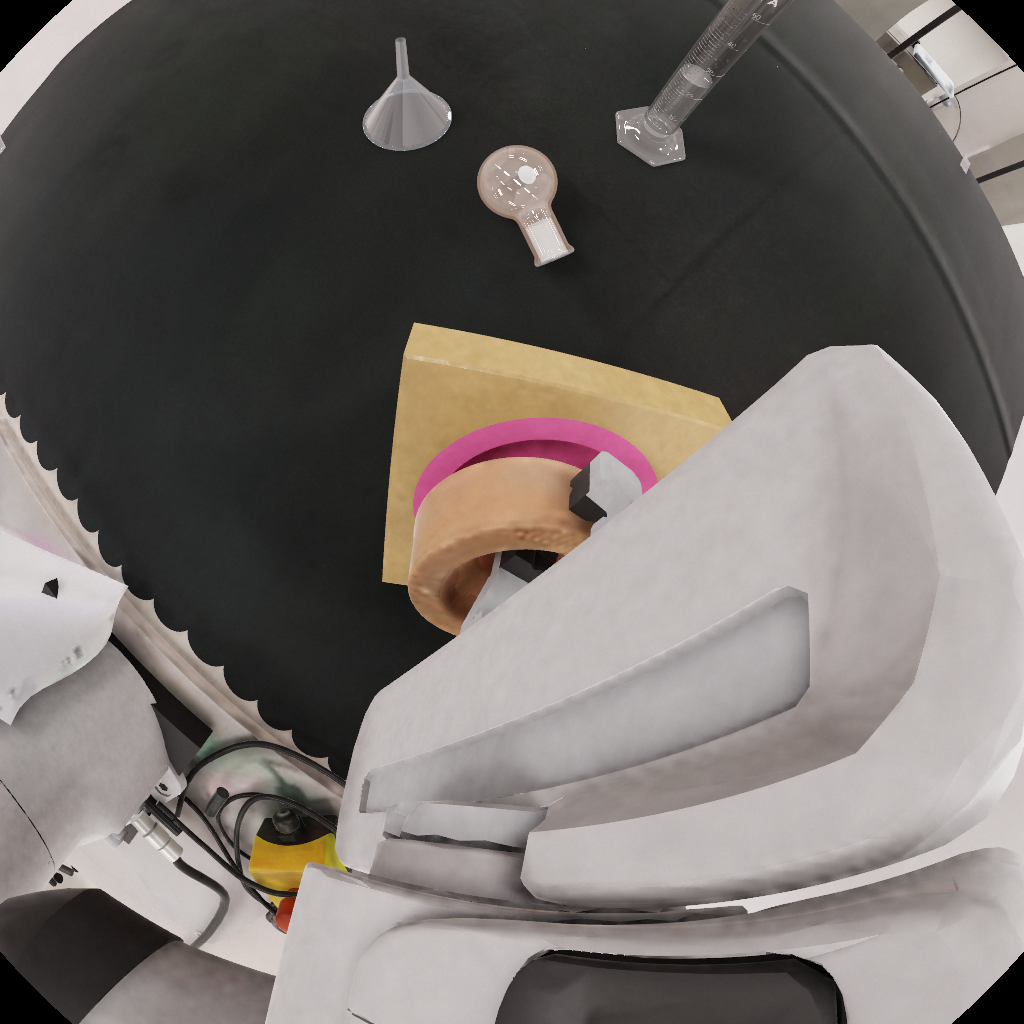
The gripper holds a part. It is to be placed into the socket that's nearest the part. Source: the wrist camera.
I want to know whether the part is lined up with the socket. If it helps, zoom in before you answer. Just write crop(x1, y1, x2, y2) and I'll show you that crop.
crop(310, 240, 750, 680)
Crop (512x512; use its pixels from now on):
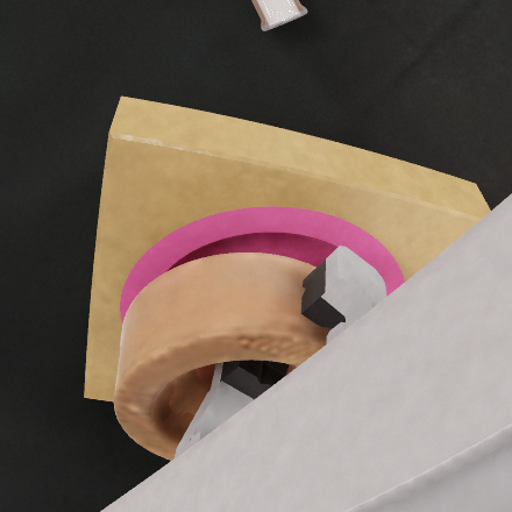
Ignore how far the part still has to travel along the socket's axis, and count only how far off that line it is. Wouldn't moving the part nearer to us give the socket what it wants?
No
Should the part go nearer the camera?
No
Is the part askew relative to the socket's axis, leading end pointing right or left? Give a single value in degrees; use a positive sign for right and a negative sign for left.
0
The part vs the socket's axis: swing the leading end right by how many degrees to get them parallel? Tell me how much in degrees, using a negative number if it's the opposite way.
0
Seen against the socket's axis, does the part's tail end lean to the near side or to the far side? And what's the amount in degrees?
1° to the near side
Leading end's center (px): x=242, y=339
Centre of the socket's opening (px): x=264, y=320
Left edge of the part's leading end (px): x=125, y=345
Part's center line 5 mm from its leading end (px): x=243, y=351
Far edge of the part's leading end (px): x=247, y=403
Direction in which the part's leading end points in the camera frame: [-0.02, -0.75, 0.66]
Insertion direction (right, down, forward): [-0.02, -0.76, 0.65]
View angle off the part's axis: 51°
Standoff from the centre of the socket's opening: 16.7 mm
